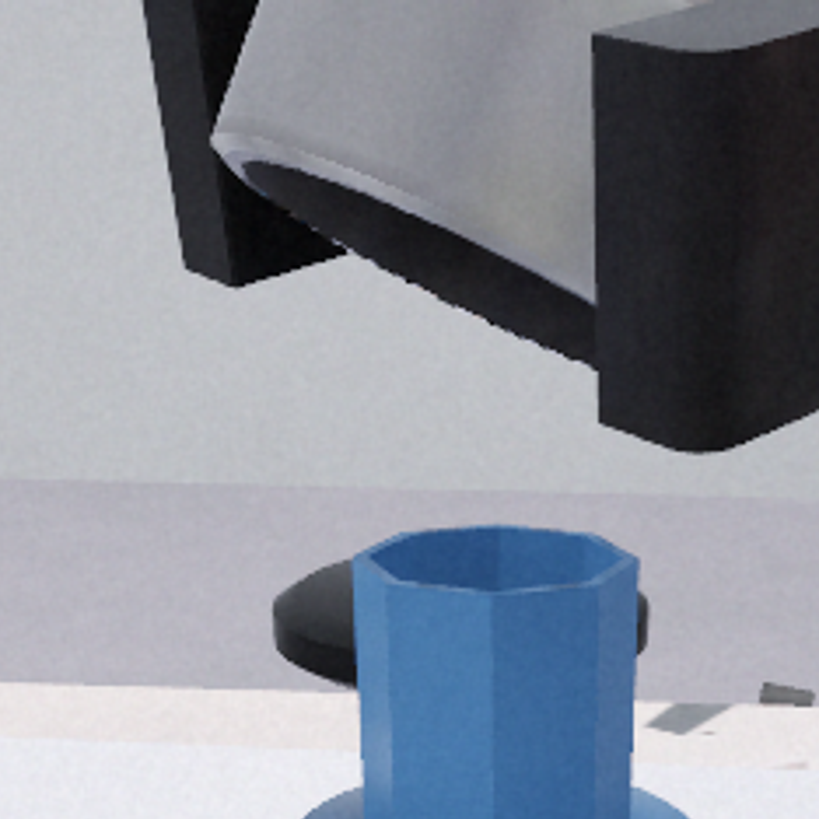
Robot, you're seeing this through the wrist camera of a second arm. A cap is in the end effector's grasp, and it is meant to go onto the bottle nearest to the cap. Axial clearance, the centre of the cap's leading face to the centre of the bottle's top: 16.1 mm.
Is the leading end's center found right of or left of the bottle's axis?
Left
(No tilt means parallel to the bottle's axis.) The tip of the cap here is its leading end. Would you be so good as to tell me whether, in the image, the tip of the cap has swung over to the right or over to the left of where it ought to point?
It has swung 24° over to the left.
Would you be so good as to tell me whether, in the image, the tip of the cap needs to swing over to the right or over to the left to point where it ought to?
It needs to swing 24° over to the right.
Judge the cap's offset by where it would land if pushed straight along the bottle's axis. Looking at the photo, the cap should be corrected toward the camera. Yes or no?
No
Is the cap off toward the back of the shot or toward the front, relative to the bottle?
Toward the front
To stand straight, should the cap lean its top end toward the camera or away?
toward
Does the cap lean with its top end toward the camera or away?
away
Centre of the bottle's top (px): x=495, y=557
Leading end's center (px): x=479, y=285
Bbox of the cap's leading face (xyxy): [208, 142, 738, 411]
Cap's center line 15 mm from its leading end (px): x=584, y=22
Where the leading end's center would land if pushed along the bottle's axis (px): x=482, y=563
